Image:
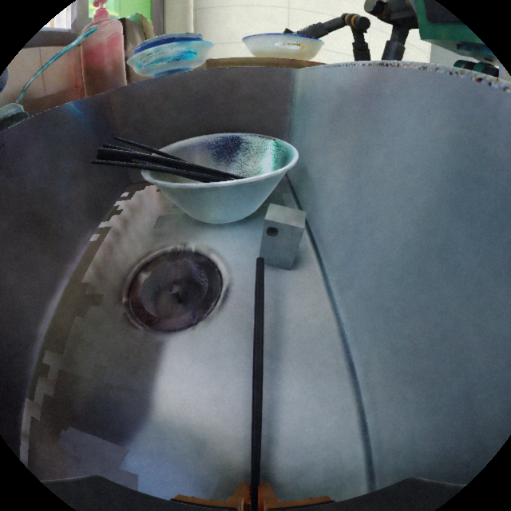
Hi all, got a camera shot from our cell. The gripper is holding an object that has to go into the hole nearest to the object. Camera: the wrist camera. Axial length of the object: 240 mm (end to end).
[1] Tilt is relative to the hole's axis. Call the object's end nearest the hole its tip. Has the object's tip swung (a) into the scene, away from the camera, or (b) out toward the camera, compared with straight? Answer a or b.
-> b

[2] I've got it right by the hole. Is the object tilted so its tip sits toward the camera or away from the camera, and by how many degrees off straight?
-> Tip toward the camera, 6°

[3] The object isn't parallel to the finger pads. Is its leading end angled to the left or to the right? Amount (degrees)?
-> 1° right

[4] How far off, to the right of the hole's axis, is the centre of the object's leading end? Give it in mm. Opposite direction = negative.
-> -3.3

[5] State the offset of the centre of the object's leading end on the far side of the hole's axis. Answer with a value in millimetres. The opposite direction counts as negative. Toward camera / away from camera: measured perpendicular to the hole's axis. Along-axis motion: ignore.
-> 10.2

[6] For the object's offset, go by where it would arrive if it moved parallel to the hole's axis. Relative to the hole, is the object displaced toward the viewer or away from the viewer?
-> Away from the viewer

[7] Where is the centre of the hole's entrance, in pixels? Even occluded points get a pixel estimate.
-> x=272, y=232

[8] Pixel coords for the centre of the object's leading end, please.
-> x=260, y=259

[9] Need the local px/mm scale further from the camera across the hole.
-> 0.8

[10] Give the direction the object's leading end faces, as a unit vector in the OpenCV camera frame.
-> [0.02, -0.80, 0.60]

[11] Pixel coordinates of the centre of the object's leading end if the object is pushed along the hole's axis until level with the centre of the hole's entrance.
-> x=266, y=238
